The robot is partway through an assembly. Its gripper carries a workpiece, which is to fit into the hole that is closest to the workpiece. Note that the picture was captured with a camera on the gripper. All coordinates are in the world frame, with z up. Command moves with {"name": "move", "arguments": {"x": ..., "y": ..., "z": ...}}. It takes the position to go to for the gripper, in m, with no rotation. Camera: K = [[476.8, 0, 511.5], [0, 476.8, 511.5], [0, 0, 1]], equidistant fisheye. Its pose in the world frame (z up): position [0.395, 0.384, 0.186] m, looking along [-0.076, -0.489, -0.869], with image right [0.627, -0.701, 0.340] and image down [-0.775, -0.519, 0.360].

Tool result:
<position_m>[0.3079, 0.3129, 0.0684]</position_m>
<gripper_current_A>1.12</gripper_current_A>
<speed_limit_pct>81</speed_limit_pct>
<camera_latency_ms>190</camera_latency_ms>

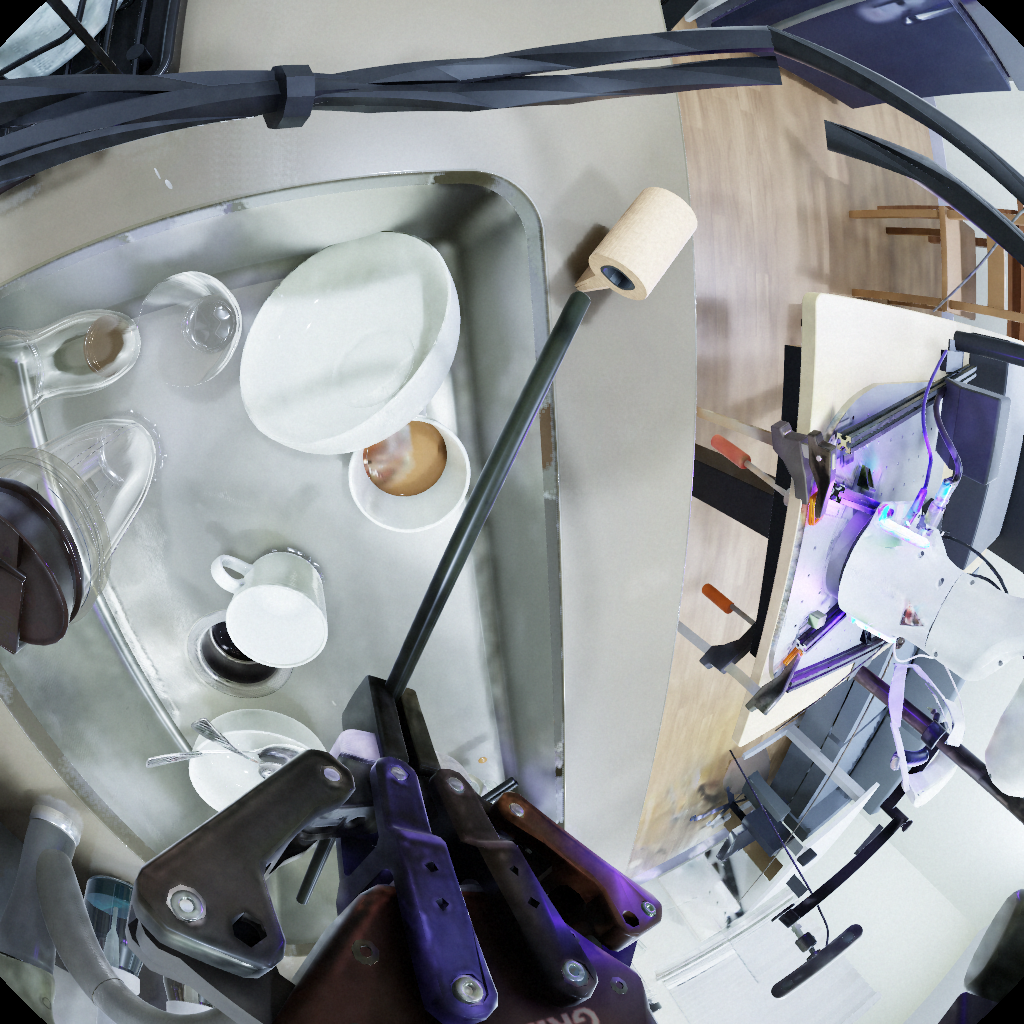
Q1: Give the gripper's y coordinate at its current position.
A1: 0.3129

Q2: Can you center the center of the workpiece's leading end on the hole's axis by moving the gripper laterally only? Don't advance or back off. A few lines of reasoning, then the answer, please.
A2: Now at [0.3079, 0.3129, 0.0684]
Move by [0.0006, -0.0085, -0.0024]
x: 0.3079 + 0.0006 = 0.3085
y: 0.3129 - 0.0085 = 0.3044
z: 0.0684 - 0.0024 = 0.0660
Answer: {"name": "move", "arguments": {"x": 0.3085, "y": 0.3044, "z": 0.0660}}
